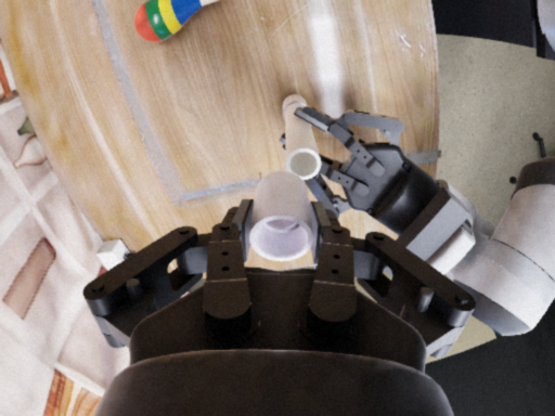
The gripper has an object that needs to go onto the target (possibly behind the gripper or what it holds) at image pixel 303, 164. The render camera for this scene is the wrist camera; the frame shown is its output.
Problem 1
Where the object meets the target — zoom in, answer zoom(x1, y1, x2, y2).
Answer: zoom(220, 130, 370, 280)
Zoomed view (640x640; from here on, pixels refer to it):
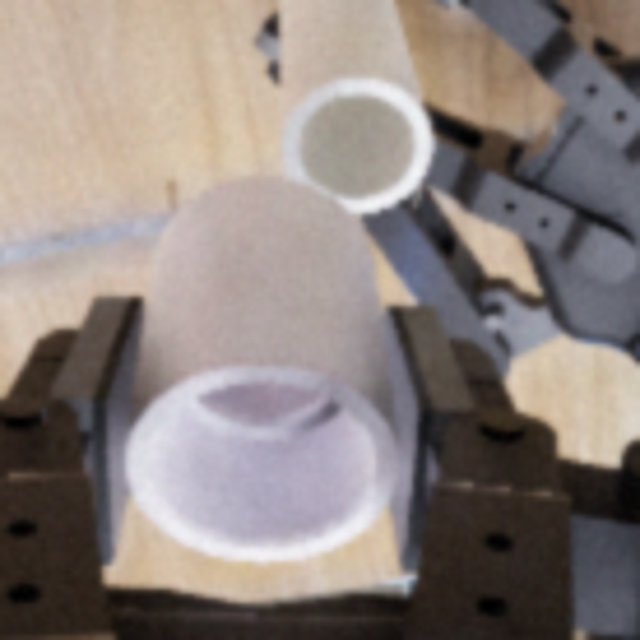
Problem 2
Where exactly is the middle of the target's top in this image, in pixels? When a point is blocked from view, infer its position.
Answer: (357, 148)
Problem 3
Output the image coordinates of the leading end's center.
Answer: (264, 272)
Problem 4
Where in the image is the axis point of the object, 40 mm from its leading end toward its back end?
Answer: (262, 451)
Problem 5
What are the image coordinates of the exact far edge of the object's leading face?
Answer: (271, 359)
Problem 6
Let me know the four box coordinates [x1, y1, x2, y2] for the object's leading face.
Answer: [154, 175, 374, 358]
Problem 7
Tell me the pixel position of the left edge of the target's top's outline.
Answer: (280, 152)
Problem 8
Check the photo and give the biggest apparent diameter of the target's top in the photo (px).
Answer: 152 px
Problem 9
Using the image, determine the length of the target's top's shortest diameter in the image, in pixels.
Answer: 133 px
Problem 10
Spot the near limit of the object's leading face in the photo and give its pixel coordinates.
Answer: (256, 175)
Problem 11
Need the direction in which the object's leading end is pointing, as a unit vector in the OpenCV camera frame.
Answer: [0.02, -0.60, 0.80]
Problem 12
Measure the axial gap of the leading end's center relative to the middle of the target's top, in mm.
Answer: 33.3 mm
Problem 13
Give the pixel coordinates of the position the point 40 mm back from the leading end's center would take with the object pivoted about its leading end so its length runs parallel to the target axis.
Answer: (260, 447)
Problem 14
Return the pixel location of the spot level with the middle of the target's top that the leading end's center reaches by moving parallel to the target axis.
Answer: (266, 170)
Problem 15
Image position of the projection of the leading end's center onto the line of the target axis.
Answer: (369, 247)
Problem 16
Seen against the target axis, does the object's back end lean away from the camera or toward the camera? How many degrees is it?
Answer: Away, 0.8°
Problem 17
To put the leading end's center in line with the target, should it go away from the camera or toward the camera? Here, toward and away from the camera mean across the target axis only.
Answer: Toward
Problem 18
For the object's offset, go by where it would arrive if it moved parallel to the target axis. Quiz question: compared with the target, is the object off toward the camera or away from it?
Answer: Away from it
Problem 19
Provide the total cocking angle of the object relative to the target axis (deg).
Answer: 0.9°
